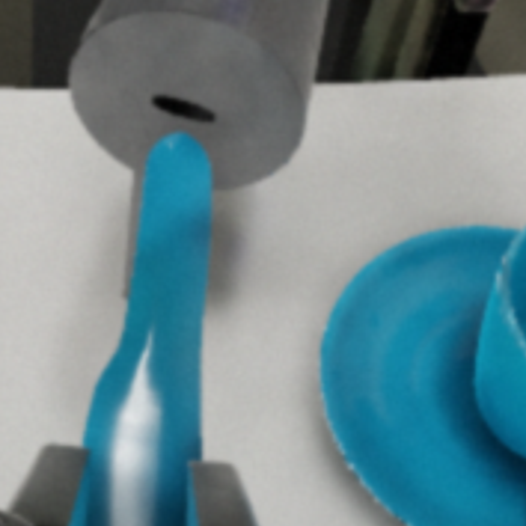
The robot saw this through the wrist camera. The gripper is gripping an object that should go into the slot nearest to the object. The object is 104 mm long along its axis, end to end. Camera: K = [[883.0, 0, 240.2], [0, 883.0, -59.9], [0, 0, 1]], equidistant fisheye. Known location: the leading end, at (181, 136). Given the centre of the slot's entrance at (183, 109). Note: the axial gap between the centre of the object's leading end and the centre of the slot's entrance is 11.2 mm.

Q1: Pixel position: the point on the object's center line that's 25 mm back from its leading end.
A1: (170, 244)
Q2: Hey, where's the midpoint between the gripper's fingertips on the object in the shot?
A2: (136, 517)
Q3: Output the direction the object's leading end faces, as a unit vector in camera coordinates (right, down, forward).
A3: [0.02, -0.54, 0.84]
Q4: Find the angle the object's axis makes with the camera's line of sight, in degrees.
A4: 46
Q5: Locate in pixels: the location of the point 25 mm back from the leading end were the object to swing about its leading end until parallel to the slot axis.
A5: (146, 239)
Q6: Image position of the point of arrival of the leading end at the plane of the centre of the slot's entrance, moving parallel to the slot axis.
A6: (195, 96)
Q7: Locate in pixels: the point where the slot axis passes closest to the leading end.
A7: (169, 148)
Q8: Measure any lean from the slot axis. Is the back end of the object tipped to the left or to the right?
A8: right
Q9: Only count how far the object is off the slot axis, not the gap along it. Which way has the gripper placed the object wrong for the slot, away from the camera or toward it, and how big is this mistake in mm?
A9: Toward the camera, 4 mm.
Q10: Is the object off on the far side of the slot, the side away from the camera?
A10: No
